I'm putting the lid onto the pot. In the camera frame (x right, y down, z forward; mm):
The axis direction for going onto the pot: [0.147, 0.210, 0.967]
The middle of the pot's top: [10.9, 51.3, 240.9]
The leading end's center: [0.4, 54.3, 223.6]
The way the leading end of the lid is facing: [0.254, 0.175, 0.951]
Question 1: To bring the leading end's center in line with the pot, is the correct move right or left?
Right
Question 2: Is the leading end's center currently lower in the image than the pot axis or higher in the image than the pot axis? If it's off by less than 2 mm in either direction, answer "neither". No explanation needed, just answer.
Lower
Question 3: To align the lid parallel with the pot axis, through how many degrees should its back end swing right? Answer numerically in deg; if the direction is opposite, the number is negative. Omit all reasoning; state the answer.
6
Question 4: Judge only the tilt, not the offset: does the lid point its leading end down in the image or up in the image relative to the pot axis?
Up
